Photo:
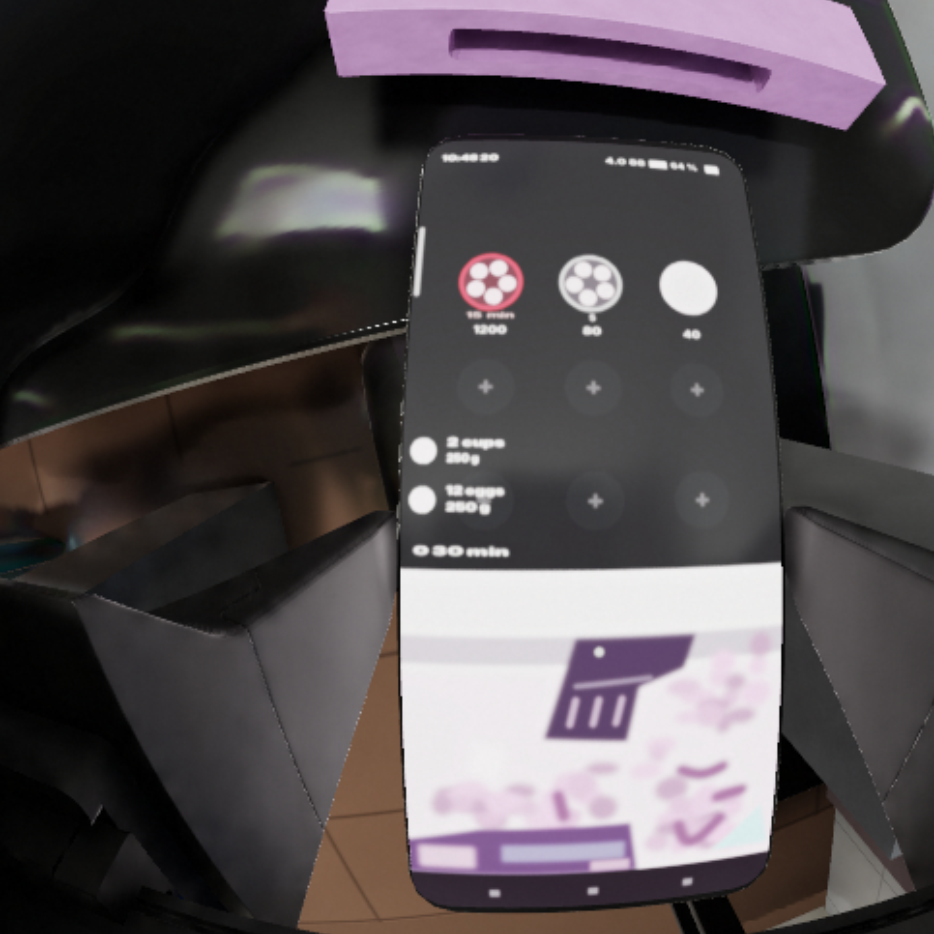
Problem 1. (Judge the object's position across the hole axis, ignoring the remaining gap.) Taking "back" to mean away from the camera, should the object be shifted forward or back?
forward
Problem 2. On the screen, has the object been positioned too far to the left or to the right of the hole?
It has been positioned too far to the left.
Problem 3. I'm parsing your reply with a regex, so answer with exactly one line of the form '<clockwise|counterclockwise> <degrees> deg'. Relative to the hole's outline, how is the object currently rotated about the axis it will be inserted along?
counterclockwise 4 deg
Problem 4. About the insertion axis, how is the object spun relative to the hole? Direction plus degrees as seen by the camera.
CCW 4°
